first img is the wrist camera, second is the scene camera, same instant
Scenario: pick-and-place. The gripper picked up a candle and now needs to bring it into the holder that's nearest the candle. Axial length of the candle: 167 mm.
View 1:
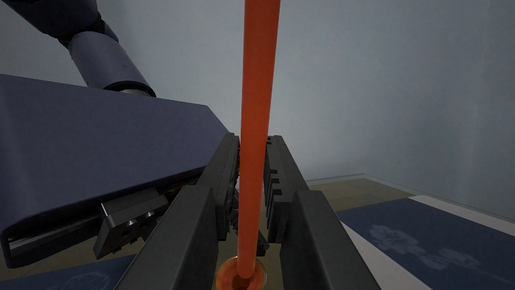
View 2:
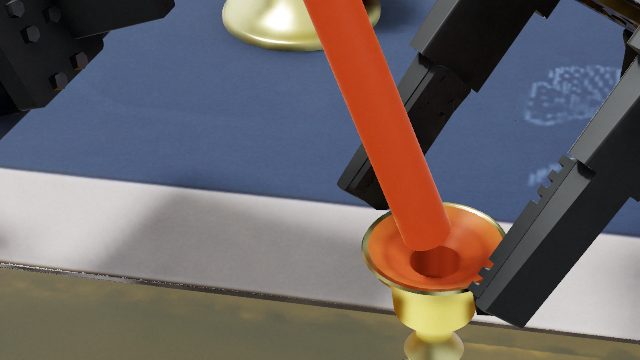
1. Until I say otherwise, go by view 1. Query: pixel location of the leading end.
[245, 268]

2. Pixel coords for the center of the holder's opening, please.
[240, 275]

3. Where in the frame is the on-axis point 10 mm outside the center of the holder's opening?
[239, 262]

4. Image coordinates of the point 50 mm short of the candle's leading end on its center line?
[249, 214]

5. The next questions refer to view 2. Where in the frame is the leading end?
[428, 236]

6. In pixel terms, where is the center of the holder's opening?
[435, 244]

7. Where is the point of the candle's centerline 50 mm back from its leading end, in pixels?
[354, 54]

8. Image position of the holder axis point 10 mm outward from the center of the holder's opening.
[436, 210]

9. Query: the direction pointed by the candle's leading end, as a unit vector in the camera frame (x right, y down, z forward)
[0.36, 0.79, 0.49]

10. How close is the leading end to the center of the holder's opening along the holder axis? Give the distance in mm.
5.0 mm

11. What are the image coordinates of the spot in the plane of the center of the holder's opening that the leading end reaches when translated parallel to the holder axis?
[428, 253]

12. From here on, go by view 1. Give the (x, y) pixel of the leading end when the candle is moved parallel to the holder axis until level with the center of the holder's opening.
[246, 275]

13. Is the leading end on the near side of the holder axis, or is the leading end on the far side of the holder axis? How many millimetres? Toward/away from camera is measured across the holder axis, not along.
near side, 0.7 mm

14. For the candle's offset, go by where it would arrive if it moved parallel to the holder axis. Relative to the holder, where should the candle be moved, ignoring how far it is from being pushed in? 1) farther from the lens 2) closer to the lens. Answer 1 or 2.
1

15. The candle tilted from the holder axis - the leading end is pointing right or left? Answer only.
left

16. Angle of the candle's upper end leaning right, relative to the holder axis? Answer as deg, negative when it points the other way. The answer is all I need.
3

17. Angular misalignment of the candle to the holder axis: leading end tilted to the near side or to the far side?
far side

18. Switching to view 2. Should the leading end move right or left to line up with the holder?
right

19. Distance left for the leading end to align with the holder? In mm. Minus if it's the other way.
-1.7

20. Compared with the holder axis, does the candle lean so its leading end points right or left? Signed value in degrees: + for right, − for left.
19

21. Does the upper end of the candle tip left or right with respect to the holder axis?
left
